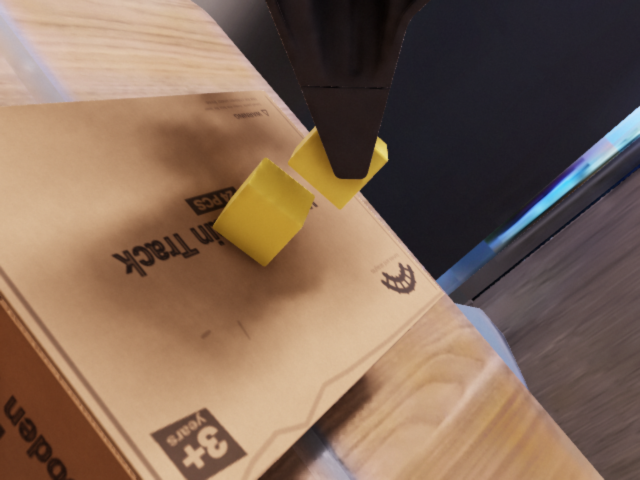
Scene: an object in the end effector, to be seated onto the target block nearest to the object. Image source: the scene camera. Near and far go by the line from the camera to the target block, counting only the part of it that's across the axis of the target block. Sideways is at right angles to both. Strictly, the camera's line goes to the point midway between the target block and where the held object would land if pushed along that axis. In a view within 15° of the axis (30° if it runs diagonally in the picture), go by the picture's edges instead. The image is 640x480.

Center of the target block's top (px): (283, 189)
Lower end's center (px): (316, 179)
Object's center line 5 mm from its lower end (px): (325, 169)
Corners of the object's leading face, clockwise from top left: (294, 149), (343, 192), (340, 211), (286, 163)
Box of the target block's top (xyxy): [247, 155, 316, 226]
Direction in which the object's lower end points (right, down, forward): [-0.66, 0.69, 0.30]
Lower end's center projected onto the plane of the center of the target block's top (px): (297, 199)

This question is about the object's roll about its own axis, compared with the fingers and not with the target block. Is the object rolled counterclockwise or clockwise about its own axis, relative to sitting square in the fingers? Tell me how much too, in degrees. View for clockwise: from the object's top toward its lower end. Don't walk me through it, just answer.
Clockwise, 2.3°

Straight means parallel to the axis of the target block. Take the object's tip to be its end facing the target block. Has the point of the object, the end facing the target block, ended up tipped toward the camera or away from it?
Toward the camera

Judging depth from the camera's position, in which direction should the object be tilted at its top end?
Toward the camera's position

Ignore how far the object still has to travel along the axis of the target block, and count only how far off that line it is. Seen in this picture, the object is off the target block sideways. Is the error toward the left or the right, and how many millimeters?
Toward the right, 6 mm

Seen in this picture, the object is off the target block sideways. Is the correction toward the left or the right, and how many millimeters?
Toward the left, 6 mm

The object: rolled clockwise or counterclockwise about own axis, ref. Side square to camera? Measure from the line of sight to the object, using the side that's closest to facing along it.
Counterclockwise
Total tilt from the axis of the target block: 12.5°
